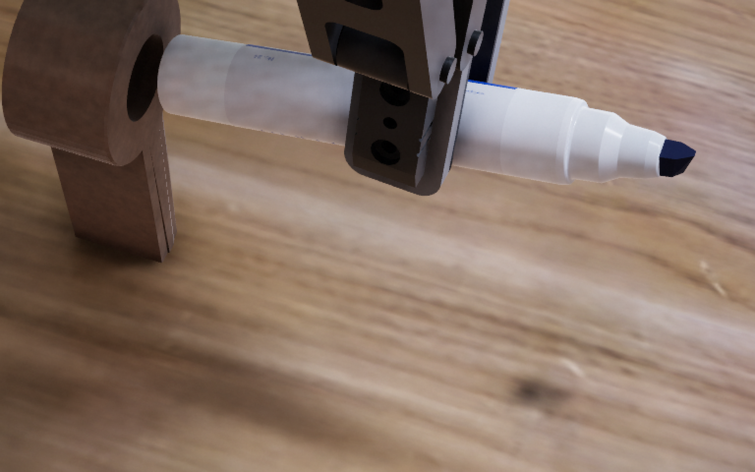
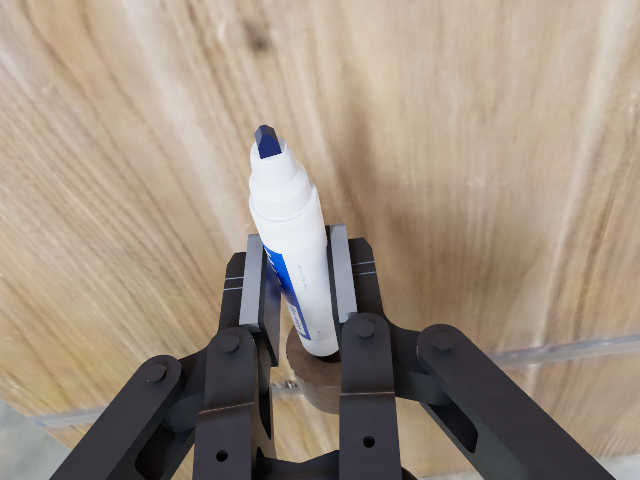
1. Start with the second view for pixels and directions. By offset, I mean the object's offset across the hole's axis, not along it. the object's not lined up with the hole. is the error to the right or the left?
to the left
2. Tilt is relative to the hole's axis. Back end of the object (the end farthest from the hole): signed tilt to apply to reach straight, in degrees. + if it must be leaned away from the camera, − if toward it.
11°
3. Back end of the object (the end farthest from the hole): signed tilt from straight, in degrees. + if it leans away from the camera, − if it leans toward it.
-11°
